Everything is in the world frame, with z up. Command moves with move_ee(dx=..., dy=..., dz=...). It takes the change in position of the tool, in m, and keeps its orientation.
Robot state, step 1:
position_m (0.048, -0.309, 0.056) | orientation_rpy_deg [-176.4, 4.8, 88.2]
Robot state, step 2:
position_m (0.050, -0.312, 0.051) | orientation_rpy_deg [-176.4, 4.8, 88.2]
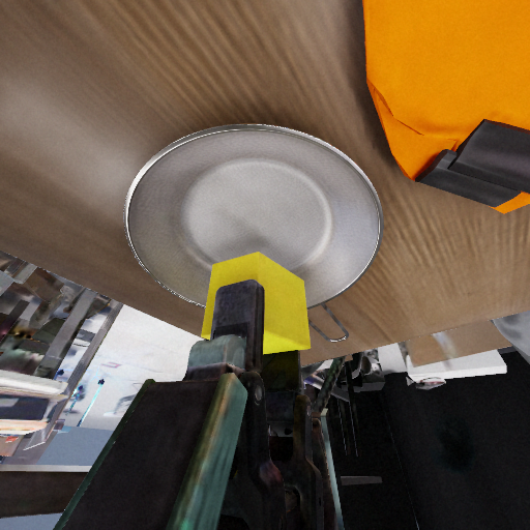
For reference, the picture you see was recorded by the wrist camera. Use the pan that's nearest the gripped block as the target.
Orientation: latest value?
[-176.4, 4.8, 88.2]
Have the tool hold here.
move_ee(dx=0.000, dy=0.000, dz=0.000)
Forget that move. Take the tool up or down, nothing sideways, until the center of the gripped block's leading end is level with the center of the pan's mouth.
move_ee(dx=0.000, dy=0.000, dz=-0.006)
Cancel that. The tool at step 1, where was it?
(0.048, -0.309, 0.056)
